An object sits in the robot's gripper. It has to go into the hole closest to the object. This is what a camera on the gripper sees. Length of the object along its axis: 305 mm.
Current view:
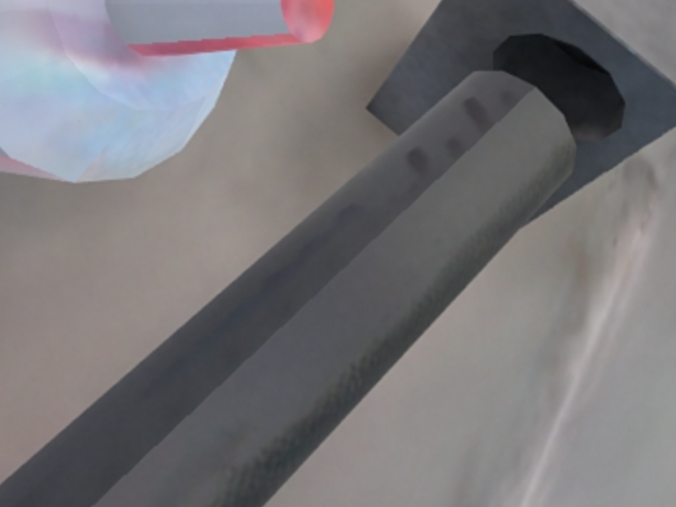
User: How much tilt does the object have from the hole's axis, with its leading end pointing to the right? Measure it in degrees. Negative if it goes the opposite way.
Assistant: 7.4
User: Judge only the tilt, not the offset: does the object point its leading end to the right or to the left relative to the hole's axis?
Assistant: right
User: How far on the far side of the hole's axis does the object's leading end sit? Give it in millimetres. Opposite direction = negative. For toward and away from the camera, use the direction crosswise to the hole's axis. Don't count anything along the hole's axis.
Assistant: 3
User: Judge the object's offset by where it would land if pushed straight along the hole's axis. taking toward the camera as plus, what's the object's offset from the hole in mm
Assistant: -3 mm
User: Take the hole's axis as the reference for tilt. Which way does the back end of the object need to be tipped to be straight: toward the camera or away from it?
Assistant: The back end needs to be tipped away from the camera.
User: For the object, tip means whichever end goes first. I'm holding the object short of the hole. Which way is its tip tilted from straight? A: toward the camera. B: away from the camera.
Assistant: B
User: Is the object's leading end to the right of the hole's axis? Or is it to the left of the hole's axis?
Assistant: left
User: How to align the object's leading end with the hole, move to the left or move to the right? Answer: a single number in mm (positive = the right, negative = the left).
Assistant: 3
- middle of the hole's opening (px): (556, 89)
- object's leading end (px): (515, 127)
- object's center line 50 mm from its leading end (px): (400, 241)
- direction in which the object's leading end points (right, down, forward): [0.63, -0.55, 0.55]
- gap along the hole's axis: 17 mm
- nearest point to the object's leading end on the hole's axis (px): (528, 128)
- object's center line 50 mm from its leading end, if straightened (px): (419, 262)
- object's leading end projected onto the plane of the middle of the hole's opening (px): (542, 88)
